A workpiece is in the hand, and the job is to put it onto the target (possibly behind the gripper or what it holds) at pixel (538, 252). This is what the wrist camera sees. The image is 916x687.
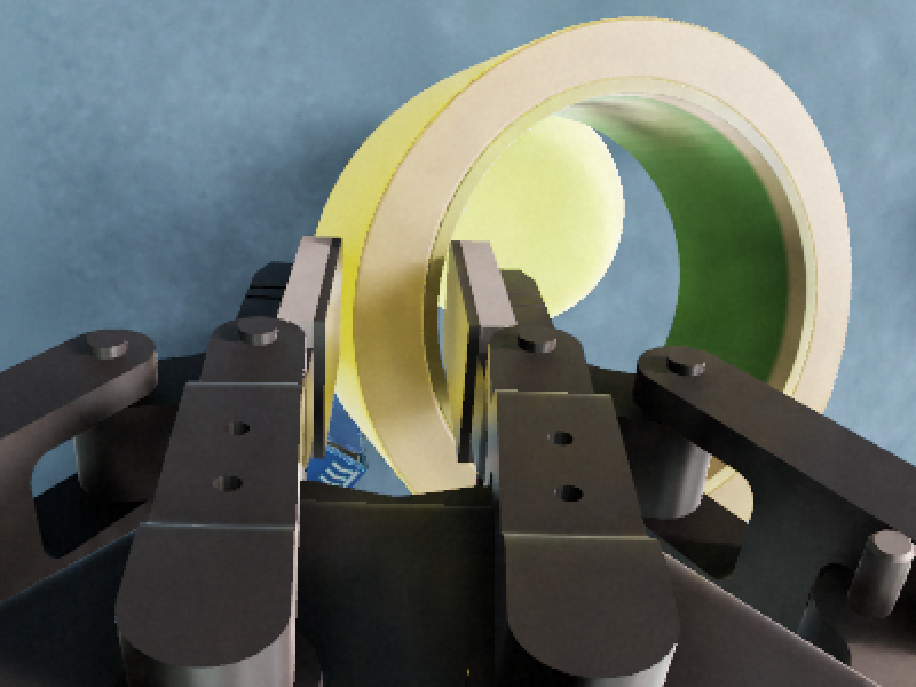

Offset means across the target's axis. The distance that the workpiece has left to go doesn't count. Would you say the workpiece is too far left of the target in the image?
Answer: Yes
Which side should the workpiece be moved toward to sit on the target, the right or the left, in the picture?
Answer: right
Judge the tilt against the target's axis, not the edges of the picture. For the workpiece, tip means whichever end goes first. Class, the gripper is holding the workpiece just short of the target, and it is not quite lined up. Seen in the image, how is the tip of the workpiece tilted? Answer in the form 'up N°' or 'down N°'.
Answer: down 18°
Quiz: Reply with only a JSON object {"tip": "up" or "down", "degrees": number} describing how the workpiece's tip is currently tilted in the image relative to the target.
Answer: {"tip": "down", "degrees": 18}
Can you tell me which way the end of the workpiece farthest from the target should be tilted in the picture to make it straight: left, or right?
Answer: Left
